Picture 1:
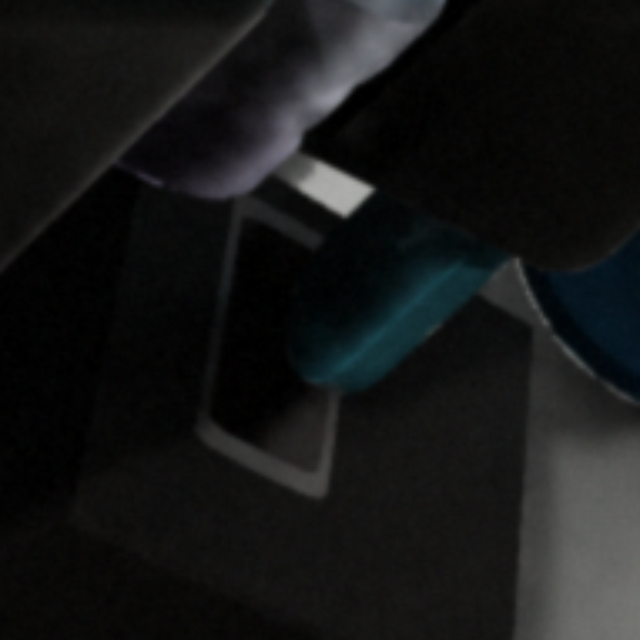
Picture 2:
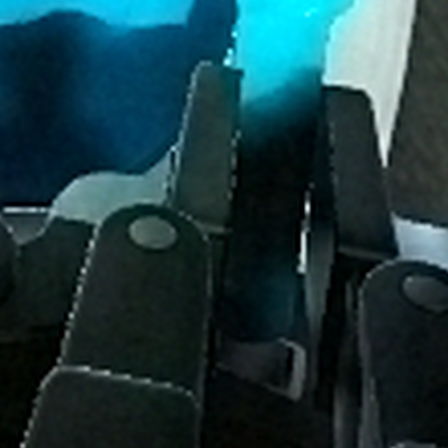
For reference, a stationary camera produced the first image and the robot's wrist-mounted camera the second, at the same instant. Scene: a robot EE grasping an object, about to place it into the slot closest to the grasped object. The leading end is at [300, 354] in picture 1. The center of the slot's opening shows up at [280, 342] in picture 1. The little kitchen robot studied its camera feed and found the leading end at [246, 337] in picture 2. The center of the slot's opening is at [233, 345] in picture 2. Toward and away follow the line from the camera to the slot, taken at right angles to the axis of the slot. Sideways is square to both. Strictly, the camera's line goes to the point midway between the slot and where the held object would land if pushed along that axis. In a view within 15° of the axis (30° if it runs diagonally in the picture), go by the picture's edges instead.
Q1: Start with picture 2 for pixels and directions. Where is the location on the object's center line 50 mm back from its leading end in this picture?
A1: [279, 41]
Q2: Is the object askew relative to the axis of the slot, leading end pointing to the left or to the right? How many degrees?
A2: Right, 10 degrees
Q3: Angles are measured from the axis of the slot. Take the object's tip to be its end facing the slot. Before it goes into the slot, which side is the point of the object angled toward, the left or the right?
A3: It's angled toward the right.
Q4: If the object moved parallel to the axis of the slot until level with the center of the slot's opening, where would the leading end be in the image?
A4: [243, 345]
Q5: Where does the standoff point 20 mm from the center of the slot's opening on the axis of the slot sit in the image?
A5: [268, 238]
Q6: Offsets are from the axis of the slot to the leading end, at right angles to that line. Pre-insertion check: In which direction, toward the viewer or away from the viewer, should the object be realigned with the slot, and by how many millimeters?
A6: Toward the viewer, 1 mm
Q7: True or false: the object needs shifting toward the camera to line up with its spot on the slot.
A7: True
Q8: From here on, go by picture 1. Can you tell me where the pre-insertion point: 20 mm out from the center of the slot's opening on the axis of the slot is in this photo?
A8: [473, 200]
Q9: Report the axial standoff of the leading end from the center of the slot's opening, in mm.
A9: 1 mm
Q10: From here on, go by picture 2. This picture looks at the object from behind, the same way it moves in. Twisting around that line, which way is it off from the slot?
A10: Counterclockwise.
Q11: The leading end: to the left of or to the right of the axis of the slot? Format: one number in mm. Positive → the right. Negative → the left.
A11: 1
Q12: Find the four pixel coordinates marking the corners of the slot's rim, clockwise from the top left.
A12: [182, 301], [296, 348], [289, 393], [169, 341]
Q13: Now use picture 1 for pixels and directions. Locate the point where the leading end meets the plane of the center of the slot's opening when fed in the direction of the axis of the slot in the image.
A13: [287, 364]
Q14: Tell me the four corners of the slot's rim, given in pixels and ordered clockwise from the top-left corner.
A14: [243, 210], [346, 268], [318, 480], [207, 423]
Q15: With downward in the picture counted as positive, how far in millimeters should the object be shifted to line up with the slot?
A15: -2 mm
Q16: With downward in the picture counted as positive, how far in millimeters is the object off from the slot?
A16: +2 mm
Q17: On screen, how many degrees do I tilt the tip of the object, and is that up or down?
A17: 6°, up
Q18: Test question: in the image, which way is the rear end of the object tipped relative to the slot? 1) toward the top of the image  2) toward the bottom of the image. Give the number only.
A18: 1
